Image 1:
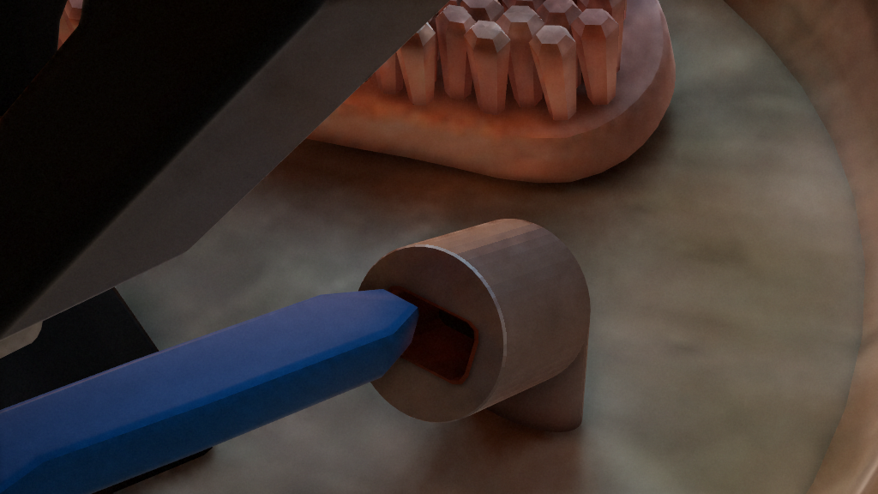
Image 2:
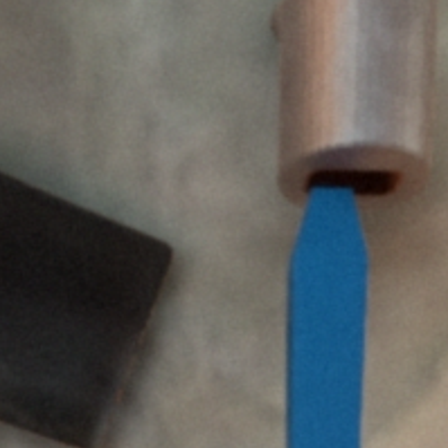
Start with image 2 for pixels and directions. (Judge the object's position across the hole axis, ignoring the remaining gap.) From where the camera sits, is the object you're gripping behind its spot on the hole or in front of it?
In front

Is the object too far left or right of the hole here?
left
